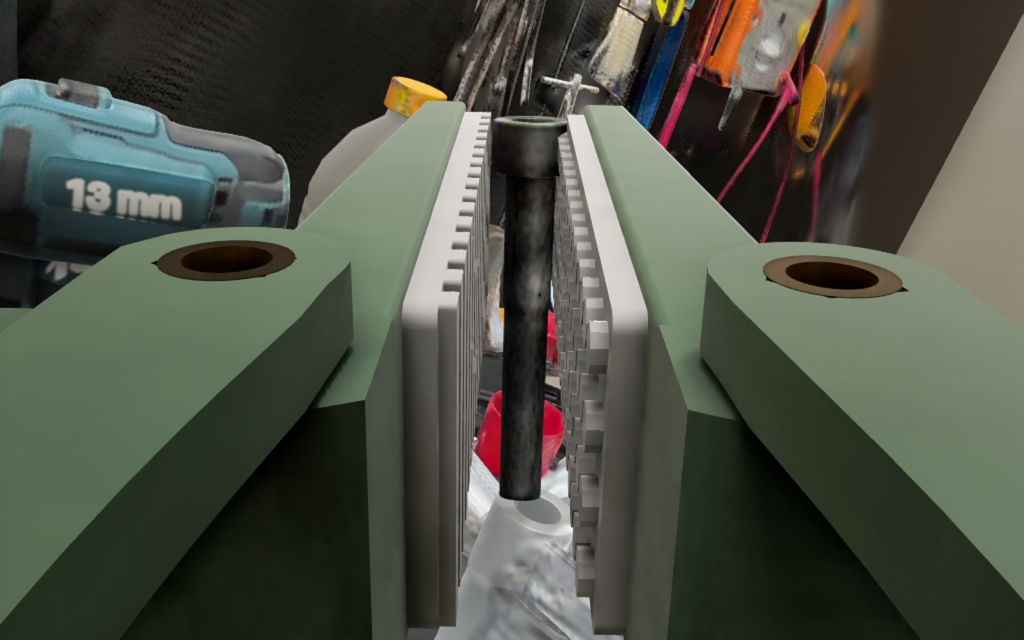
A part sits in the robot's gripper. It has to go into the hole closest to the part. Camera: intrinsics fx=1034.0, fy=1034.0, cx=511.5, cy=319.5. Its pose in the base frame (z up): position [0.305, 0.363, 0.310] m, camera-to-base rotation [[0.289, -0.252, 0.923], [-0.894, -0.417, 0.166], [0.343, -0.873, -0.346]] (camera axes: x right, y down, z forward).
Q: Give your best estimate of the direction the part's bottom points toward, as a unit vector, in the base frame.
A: [0.08, -0.31, -0.95]

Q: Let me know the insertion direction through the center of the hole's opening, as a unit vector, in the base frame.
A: [0.00, 0.00, -1.00]

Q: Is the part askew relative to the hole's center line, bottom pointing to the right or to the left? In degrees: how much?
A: Right, 18°

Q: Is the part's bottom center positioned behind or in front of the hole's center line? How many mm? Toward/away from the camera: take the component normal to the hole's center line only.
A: In front, 3.5 mm

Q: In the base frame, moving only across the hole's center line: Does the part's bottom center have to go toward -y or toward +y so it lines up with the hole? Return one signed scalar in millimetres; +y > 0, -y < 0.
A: -2.5

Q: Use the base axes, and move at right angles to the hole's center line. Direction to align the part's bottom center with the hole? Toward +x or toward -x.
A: +x

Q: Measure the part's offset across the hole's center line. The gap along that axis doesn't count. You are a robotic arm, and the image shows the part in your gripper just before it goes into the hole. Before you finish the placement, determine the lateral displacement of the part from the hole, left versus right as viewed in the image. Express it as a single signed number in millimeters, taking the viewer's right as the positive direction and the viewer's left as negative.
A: -2.8 mm

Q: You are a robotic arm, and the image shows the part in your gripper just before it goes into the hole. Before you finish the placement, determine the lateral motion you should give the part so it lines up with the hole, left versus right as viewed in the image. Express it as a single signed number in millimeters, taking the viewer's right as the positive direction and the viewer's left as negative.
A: +2.8 mm
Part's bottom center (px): [519, 497]
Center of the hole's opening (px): [538, 508]
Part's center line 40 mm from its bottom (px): [530, 198]
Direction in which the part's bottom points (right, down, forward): [-0.03, 0.94, 0.35]
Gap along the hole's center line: 2.3 mm
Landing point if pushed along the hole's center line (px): [513, 511]
